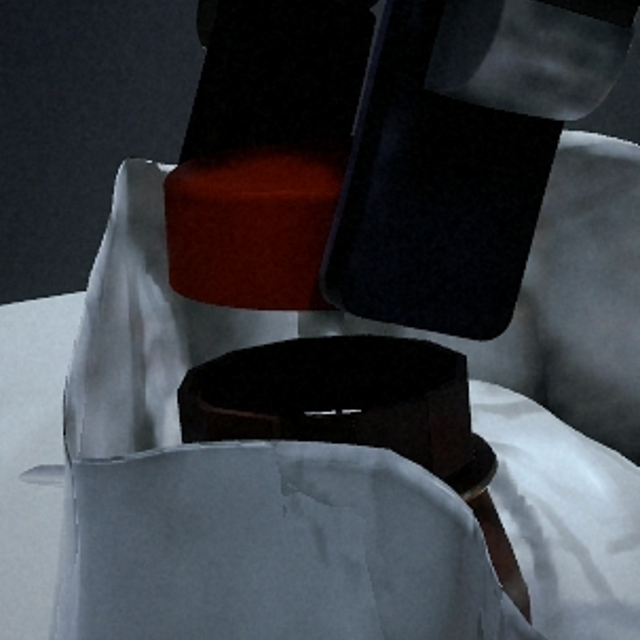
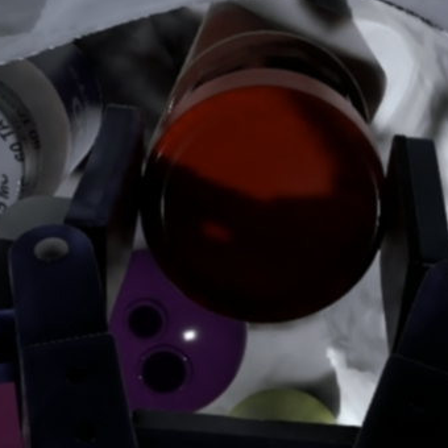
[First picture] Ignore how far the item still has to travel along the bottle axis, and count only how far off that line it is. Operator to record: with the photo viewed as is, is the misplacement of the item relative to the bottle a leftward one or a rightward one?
Rightward
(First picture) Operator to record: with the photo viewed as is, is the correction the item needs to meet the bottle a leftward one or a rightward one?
Leftward
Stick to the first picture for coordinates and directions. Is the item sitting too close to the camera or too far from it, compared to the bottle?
Too far
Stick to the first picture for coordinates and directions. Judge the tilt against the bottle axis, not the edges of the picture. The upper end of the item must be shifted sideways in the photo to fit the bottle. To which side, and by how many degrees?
Left, 2°
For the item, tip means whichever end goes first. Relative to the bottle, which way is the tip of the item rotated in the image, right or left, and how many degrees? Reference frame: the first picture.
Left, 2 degrees
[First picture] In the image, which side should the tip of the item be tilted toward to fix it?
Right
